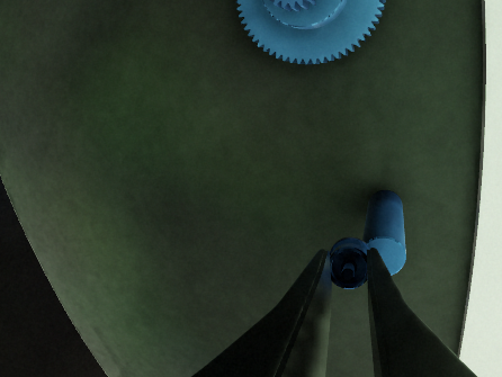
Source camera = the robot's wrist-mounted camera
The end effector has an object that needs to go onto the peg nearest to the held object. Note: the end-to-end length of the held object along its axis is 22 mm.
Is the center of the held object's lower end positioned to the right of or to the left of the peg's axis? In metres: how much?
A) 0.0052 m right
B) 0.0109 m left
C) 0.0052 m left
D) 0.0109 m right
B
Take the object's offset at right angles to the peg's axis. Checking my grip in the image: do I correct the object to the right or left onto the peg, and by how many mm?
Right, 10.9 mm
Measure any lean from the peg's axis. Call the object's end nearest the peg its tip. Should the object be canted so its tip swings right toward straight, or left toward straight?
Right
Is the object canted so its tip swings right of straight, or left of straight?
Left
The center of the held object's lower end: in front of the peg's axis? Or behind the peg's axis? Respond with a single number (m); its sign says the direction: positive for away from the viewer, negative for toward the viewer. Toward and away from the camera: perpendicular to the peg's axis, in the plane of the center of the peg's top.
-0.0004
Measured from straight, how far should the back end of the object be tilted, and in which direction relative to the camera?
16.3°, away from the camera
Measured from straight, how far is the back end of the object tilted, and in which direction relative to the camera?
16.3°, toward the camera
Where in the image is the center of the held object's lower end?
(350, 257)
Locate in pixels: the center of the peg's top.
(382, 257)
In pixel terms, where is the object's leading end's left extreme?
(329, 254)
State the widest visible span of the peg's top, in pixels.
46 px
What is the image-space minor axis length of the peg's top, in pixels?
40 px
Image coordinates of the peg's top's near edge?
(385, 236)
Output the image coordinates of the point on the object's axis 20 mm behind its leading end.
(348, 273)
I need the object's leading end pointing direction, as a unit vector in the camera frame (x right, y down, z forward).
[0.05, -0.07, 1.00]
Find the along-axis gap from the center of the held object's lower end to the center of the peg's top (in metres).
0.0032 m
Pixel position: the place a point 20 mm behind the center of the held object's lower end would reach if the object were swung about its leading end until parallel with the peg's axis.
(343, 290)
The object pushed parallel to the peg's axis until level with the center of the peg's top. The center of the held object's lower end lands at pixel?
(351, 252)
